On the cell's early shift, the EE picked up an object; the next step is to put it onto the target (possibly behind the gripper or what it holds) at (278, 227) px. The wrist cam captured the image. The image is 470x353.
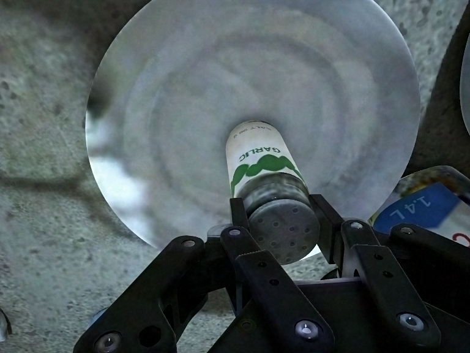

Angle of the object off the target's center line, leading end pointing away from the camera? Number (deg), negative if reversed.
6
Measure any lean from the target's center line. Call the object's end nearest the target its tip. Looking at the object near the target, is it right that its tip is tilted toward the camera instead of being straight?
No
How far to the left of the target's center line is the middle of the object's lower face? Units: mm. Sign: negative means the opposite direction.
-1
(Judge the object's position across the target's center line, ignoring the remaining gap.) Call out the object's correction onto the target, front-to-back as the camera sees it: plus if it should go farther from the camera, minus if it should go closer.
+2 mm
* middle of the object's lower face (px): (280, 230)
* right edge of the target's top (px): (315, 216)
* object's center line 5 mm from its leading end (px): (283, 236)
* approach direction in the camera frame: [-0.09, -0.54, 0.84]
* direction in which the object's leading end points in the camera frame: [-0.08, -0.44, 0.89]
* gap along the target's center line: 5 mm
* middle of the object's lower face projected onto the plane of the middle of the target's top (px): (278, 224)
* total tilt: 6 degrees
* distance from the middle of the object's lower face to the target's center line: 2 mm
